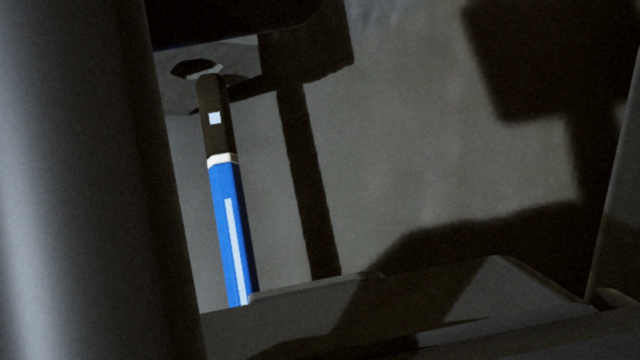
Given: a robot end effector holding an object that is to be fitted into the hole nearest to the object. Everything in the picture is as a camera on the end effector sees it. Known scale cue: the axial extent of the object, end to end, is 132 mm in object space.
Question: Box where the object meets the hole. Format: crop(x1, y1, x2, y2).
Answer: crop(150, 50, 290, 190)
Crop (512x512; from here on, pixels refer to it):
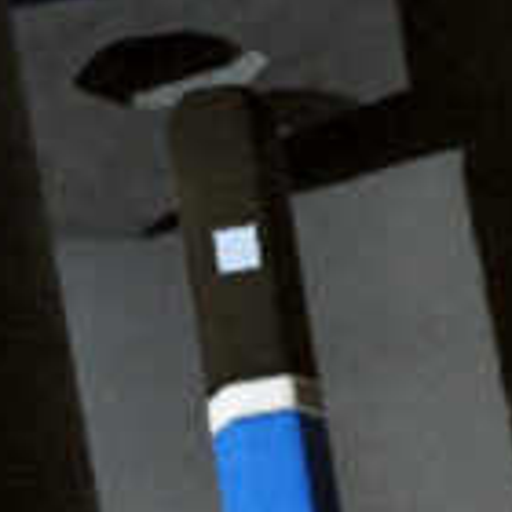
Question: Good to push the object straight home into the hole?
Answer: No. Shift the object 3 mm to the left. Then guide it straight in.
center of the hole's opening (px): (169, 71)
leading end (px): (216, 94)
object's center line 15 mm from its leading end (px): (247, 287)
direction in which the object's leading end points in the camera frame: [-0.18, -0.95, 0.24]
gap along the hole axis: 1 mm
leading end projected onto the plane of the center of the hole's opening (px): (214, 75)
